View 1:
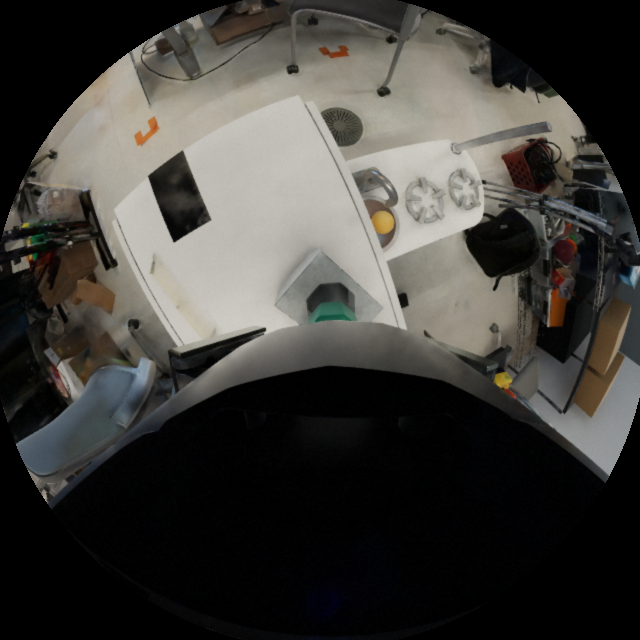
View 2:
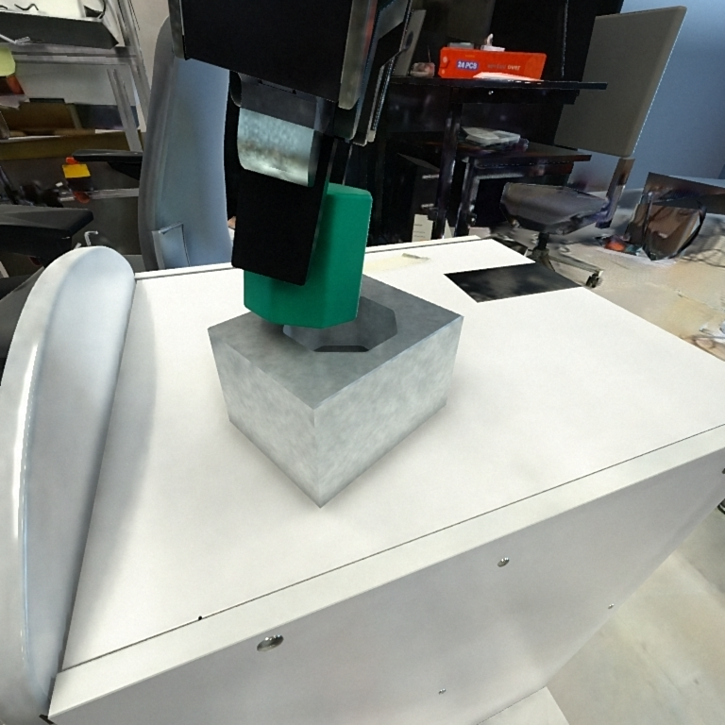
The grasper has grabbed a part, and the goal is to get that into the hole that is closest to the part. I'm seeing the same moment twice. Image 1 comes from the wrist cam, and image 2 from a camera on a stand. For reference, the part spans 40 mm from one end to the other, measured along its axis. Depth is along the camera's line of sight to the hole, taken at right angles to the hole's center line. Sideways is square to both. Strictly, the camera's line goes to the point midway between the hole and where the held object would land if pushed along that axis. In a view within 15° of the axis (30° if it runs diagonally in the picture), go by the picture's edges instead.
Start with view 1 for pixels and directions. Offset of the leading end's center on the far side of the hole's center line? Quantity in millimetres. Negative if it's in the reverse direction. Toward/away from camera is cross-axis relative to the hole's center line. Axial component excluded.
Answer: 13
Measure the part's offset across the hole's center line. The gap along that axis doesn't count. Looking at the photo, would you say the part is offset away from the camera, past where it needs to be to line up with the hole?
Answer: Yes
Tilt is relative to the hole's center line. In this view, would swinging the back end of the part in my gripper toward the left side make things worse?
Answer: Yes
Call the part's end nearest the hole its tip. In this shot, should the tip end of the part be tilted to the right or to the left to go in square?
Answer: It should be tilted to the left.
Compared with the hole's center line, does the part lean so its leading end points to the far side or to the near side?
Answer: Far side
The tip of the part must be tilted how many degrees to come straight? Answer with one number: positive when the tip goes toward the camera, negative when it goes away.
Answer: +9°
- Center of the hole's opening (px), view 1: (331, 306)
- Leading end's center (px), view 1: (332, 324)
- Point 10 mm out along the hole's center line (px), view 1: (333, 310)
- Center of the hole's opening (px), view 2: (340, 320)
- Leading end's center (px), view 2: (302, 306)
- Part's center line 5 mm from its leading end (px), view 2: (303, 293)
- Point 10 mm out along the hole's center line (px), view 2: (340, 296)
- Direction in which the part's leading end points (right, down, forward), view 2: [-0.13, 0.88, 0.47]
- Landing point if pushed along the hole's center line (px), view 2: (303, 319)
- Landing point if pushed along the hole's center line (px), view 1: (331, 322)
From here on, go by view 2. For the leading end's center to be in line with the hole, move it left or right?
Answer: Right
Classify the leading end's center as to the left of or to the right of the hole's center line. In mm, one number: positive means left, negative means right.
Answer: 14
